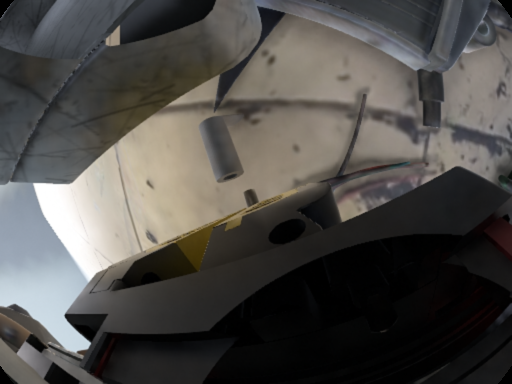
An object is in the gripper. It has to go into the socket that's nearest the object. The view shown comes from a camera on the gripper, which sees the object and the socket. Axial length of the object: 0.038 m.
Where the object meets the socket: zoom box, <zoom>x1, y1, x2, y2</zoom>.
<zoom>190, 140, 290, 240</zoom>
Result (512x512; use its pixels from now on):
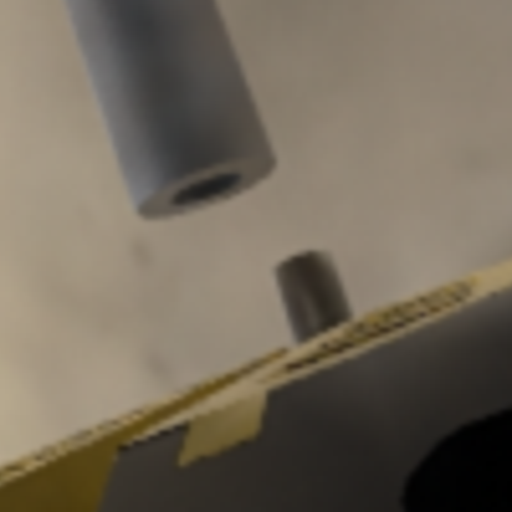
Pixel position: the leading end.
(302, 263)
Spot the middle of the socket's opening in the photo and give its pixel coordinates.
(206, 189)
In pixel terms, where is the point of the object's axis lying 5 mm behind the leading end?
(317, 308)
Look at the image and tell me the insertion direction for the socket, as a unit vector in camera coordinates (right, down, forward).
[-0.36, -0.92, 0.14]
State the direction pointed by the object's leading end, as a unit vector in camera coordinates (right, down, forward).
[-0.31, -0.90, 0.30]
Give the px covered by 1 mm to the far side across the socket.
2.4
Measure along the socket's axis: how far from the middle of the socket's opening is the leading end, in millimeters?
10.9 mm
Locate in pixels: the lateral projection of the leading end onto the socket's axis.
(242, 286)
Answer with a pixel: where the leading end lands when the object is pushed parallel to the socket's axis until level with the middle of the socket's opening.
(265, 167)
